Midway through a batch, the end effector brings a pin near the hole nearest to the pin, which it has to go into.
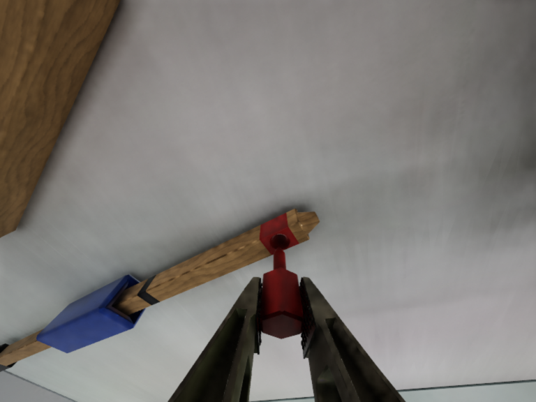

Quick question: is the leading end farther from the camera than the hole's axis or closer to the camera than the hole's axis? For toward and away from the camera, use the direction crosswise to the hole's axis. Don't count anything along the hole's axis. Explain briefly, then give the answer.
Leading end at [279, 248], hole at [279, 241]
Gap along the axis ≈ 2.7 mm
Pushed straight in, it lands at [278, 245]
Its miss has a component of 3.9 px farther from the camera
Scale that way ≈ 1.22 px/mm
Offset = 3.9 / 1.22 = 3.2 mm
=> farther
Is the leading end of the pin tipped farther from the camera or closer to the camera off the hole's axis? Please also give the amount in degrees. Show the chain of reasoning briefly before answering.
Leading end at [279, 248]
30 mm back along its center line: [280, 294]
If it were straight, that would be at [281, 295]
The difference has a component of 0.8 px closer to the camera
At about 1.35 px/mm, that's 0.8 / 1.35 = 0.6 mm
Its tail end leans asin(0.6 / 30) = 1° that way, so its leading end points farther from the camera
=> 1° farther
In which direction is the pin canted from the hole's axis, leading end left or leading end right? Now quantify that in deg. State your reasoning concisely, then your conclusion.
Leading end at [279, 248]
30 mm back along its center line: [280, 294]
If it were straight, that would be at [281, 295]
The difference has a component of 0.6 px left
At about 2.16 px/mm, that's 0.6 / 2.16 = 0.3 mm
Its tail end leans asin(0.3 / 30) = 1° that way, so its leading end points right
=> 1° right
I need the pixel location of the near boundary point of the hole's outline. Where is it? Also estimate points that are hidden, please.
[279, 234]
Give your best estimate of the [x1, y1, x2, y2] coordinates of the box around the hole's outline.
[270, 234, 288, 248]
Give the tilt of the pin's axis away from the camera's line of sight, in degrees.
43
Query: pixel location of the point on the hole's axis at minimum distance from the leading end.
[279, 244]
